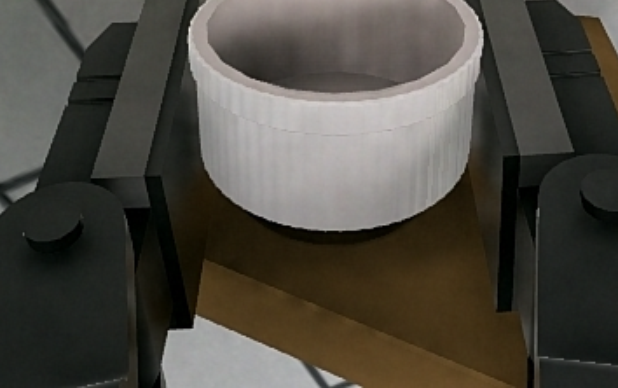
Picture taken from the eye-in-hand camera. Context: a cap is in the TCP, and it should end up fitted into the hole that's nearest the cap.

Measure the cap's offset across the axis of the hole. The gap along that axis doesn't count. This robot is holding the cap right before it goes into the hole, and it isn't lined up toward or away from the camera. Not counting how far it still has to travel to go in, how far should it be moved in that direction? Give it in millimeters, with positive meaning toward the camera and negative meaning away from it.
-19.2 mm
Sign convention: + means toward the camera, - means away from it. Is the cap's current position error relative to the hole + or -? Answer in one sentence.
The error is +.
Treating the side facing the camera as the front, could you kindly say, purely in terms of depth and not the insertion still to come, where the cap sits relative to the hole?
In front of it
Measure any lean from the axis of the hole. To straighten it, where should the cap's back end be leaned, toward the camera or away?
It should be leaned toward the camera.
